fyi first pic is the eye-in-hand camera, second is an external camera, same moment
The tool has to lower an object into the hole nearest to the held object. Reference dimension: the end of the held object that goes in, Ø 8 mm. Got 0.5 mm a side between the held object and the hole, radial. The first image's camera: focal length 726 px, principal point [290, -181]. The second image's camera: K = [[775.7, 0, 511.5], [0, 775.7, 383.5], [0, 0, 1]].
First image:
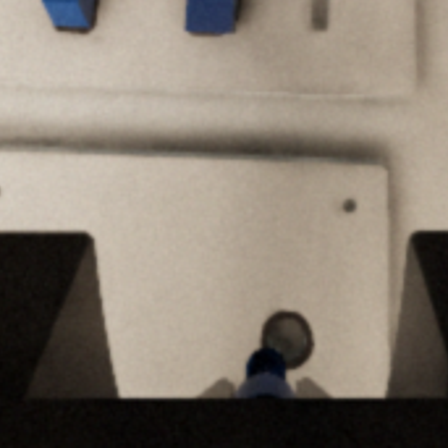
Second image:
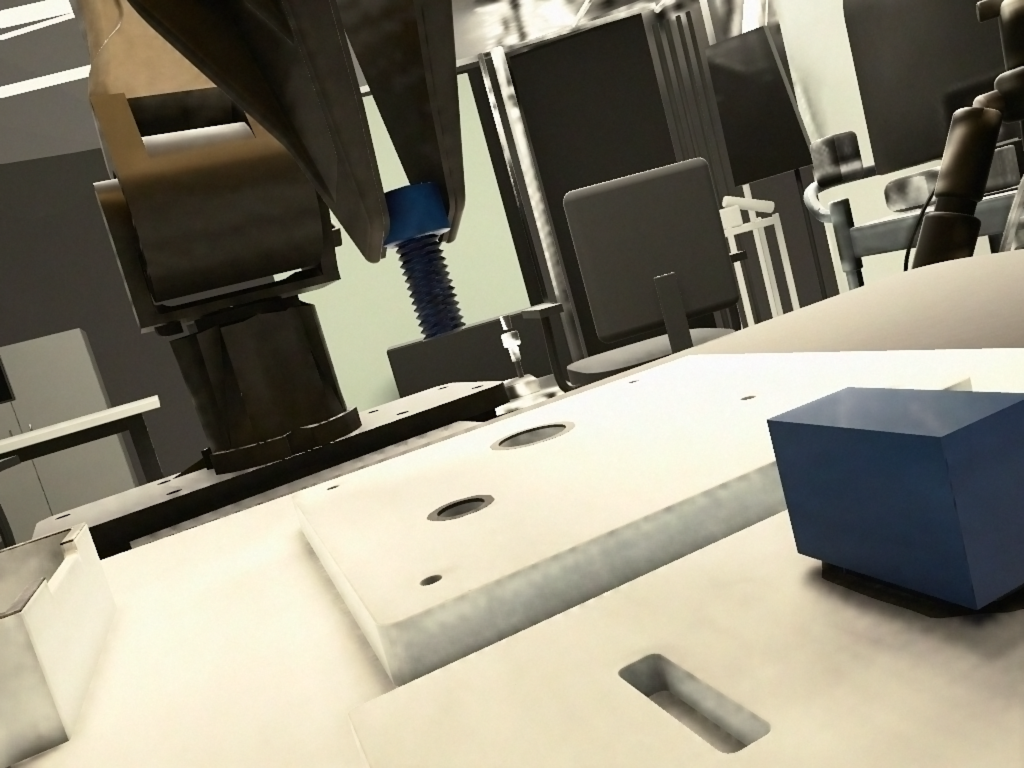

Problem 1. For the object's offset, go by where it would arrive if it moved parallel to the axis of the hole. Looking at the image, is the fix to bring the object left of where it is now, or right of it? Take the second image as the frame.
The fix is to bring it left.
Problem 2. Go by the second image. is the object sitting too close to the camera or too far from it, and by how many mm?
too close to the camera, 4 mm
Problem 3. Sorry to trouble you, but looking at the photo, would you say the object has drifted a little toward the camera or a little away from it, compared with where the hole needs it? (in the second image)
toward
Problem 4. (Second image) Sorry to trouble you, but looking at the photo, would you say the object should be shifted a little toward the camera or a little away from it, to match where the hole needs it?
away
